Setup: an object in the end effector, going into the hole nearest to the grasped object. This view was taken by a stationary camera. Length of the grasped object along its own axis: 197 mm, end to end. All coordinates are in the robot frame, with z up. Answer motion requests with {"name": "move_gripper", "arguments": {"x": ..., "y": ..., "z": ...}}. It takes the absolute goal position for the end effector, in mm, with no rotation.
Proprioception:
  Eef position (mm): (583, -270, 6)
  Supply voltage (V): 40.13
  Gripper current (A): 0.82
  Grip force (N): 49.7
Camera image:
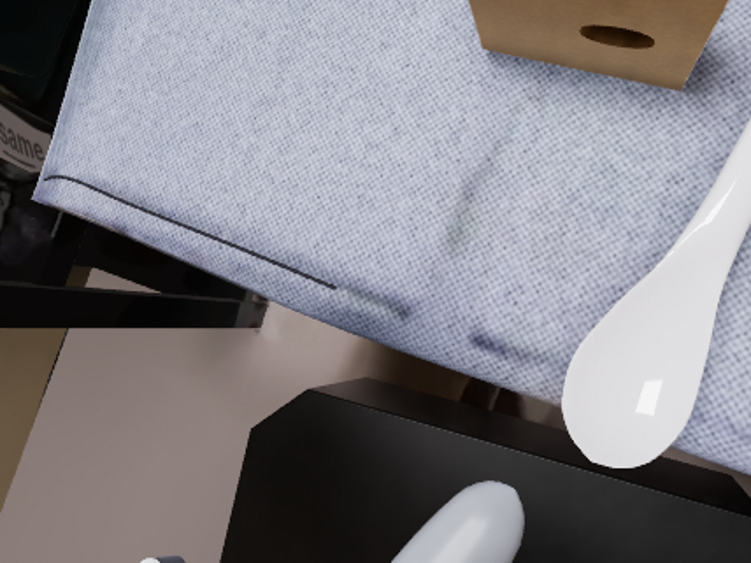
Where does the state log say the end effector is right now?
(583, -270, 6)
